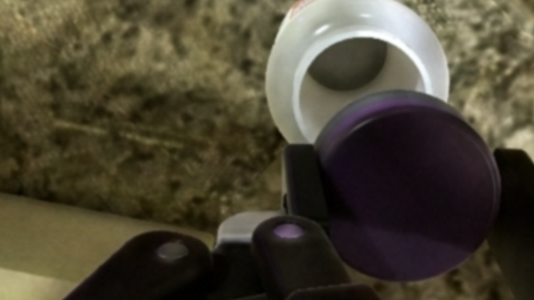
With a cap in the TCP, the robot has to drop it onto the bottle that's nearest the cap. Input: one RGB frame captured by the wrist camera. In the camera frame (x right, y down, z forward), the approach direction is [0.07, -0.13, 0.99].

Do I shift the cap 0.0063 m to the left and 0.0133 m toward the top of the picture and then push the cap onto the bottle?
Not yet. Tilt the cap's back end 4° to the left and 5° toward the top of the picture, pivoting on its leading end. Then make that move, and guide it straight on.
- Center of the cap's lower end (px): x=395, y=174
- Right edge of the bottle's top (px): x=433, y=100
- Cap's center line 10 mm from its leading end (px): x=403, y=191
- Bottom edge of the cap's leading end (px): x=391, y=255
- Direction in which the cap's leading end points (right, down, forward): [0.00, -0.22, 0.98]
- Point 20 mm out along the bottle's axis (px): x=368, y=116
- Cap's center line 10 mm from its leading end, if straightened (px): x=400, y=187
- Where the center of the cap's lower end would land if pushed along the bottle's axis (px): x=386, y=152
